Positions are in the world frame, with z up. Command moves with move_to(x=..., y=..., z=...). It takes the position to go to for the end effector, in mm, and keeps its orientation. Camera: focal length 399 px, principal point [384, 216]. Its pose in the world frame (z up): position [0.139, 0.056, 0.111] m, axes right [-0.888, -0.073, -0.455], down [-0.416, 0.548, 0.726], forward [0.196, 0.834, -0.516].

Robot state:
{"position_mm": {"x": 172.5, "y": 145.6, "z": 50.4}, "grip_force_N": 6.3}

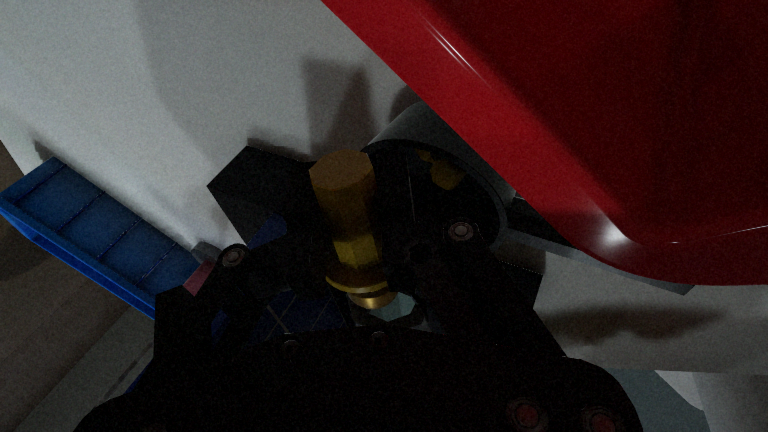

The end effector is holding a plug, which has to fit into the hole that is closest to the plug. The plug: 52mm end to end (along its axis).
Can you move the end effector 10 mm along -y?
move_to(x=172.5, y=135.6, z=50.4)

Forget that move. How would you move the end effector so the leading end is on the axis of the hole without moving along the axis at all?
move_to(x=169.5, y=144.9, z=47.3)
